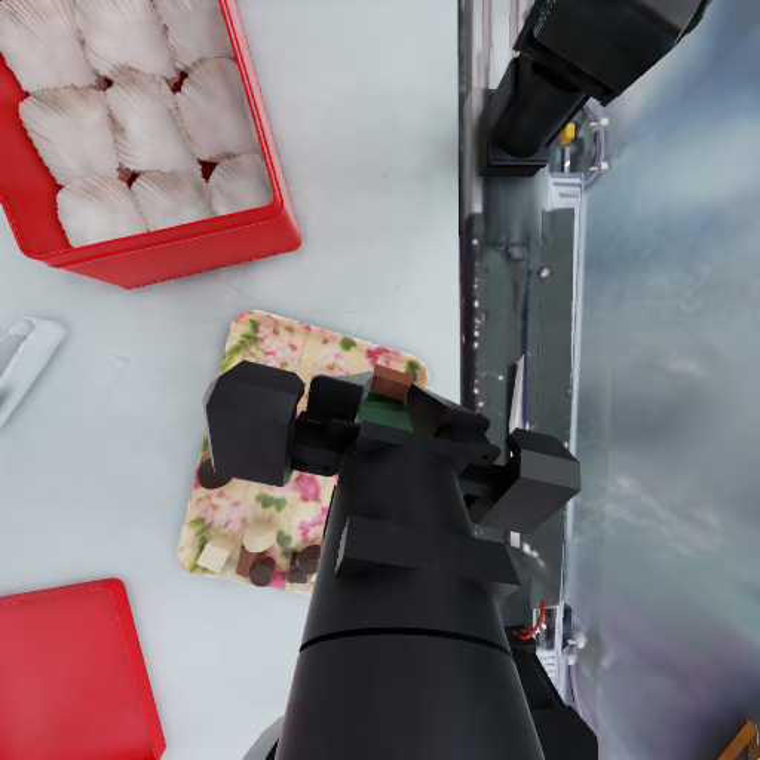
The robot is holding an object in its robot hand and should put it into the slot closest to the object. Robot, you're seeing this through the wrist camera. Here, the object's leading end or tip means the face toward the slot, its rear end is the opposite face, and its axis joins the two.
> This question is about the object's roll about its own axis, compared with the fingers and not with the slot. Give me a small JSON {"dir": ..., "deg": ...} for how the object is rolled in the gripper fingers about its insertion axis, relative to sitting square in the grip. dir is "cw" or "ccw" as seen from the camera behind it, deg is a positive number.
{"dir": "cw", "deg": 7}
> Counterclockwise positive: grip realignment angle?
+7°
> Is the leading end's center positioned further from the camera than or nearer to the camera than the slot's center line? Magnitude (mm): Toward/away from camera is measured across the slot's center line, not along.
Unclear from this view: somewhere between 2.0 mm nearer and 9.0 mm further. A closer look or another angle would help.
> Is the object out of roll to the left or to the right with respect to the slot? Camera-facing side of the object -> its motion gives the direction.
left
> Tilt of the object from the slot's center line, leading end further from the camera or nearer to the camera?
further
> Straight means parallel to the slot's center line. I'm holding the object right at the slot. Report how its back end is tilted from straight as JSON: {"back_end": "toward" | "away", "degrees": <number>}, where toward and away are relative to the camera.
{"back_end": "toward", "degrees": 9}
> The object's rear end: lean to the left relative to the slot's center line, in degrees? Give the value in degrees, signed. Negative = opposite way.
-8
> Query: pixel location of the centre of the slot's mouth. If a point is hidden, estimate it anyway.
x=385, y=398
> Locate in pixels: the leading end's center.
x=386, y=392
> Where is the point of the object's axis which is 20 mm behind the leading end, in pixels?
x=393, y=374
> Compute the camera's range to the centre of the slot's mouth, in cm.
20.4 cm
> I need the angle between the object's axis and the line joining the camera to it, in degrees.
52 degrees
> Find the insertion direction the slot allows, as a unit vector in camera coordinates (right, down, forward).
[-0.13, 0.89, 0.44]
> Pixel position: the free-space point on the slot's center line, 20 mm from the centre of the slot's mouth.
x=388, y=379
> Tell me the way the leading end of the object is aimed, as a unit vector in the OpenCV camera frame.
[-0.26, 0.77, 0.58]
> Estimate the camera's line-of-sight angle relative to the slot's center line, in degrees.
59 degrees
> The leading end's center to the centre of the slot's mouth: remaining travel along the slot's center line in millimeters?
6.9 mm
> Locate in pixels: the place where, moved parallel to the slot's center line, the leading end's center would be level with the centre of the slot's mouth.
x=385, y=398
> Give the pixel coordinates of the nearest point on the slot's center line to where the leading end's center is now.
x=386, y=391
